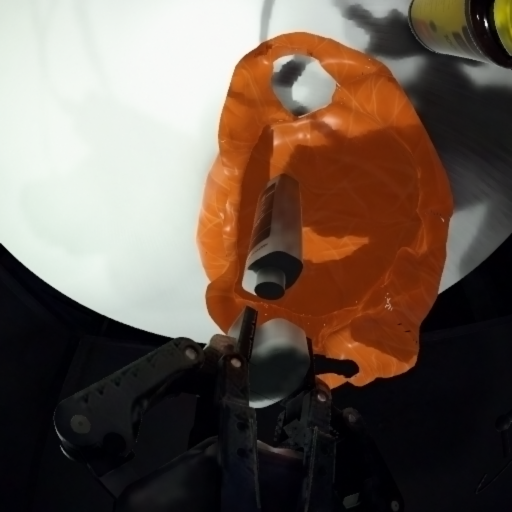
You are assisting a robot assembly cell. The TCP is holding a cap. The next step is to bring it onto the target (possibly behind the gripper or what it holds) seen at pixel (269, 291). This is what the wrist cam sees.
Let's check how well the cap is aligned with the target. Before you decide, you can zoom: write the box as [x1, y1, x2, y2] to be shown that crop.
[210, 270, 380, 440]
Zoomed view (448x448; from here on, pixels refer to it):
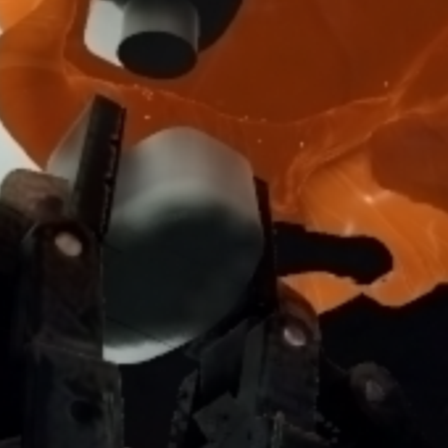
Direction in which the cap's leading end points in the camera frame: [0.05, -0.32, 0.94]
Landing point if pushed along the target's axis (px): x=166, y=71
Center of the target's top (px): x=156, y=57
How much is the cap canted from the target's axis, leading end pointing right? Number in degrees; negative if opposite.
-2.8
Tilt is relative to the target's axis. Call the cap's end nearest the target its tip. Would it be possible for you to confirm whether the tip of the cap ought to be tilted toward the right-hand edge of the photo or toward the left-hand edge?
It ought to be tilted toward the right-hand edge.
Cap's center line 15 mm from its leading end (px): x=151, y=270
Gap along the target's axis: 37 mm
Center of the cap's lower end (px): x=152, y=218
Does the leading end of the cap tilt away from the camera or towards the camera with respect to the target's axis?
Away
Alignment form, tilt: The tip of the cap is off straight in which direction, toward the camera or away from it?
The tip is off straight by 26.2° away from the camera.
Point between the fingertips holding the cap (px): x=159, y=167
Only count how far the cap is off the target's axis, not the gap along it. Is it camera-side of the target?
No.
